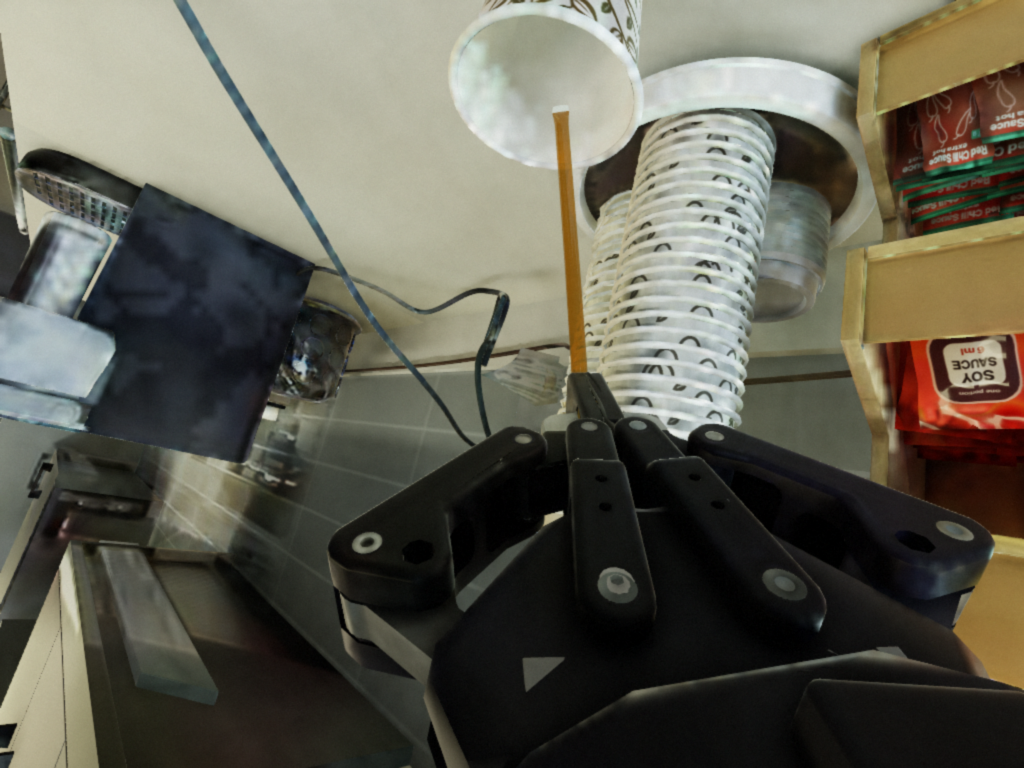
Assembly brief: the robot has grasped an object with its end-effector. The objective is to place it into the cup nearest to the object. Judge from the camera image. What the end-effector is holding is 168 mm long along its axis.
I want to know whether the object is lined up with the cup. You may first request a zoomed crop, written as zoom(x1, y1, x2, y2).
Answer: zoom(390, 0, 780, 390)
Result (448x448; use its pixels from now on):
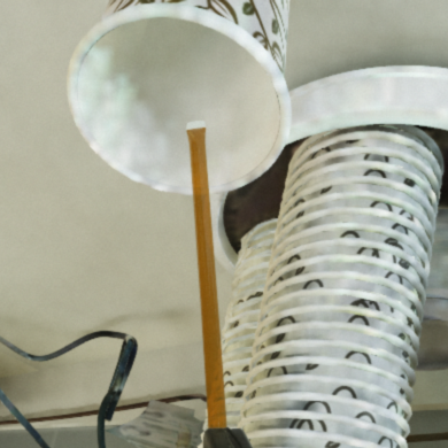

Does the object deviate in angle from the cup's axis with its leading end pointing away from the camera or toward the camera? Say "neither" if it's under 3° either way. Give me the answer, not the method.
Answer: Away

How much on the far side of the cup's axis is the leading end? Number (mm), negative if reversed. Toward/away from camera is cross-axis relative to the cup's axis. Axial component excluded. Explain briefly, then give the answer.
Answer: Leading end at (195,120), cup at (175,120)
Gap along the axis ≈ 3.8 mm
Pushed straight in, it lands at (197,112)
Its miss has a component of 13.6 px toward the camera
Scale that way ≈ 2.01 px/mm
Offset = 13.6 / 2.01 = 6.8 mm
Answer: -6.8

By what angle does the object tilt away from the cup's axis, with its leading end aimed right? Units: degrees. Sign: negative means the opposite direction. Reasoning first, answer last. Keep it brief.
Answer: Leading end at (195,120)
50 mm back along its center line: (203,231)
If it were straight, that would be at (168,232)
The difference has a component of 33.0 px right
At about 2.74 px/mm, that's 33.0 / 2.74 = 12.0 mm
Its rear end leans asin(12.0 / 50) = 14° that way, so its leading end points left
Answer: -14
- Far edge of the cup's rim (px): (160,187)
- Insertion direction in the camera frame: [0.22, -0.95, 0.22]
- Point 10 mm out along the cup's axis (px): (170,141)
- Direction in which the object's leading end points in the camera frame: [-0.03, -0.96, 0.28]
